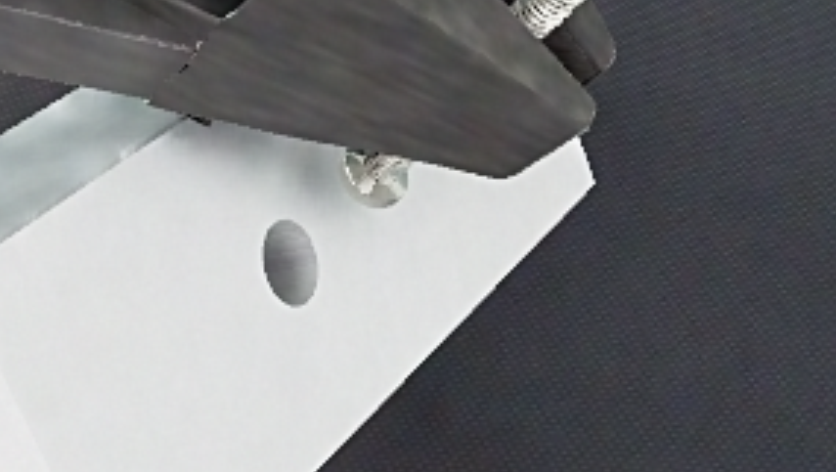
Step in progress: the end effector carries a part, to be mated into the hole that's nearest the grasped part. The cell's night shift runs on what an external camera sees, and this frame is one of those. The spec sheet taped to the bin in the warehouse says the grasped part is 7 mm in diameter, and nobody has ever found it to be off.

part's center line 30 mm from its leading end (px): [541, 8]
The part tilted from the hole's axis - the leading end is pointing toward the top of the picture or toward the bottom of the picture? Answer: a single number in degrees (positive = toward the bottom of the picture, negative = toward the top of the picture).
21
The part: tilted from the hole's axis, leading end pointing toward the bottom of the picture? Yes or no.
yes
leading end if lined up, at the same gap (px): [335, 254]
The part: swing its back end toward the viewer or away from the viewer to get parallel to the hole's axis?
away
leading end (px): [363, 183]
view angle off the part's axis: 44°
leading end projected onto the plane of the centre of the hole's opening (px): [319, 192]
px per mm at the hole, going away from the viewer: 6.6
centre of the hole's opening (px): [290, 263]
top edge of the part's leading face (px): [348, 151]
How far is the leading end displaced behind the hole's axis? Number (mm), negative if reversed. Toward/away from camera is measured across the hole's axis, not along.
7
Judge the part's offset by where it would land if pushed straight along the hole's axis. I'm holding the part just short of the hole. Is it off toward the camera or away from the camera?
It's off away from the camera.
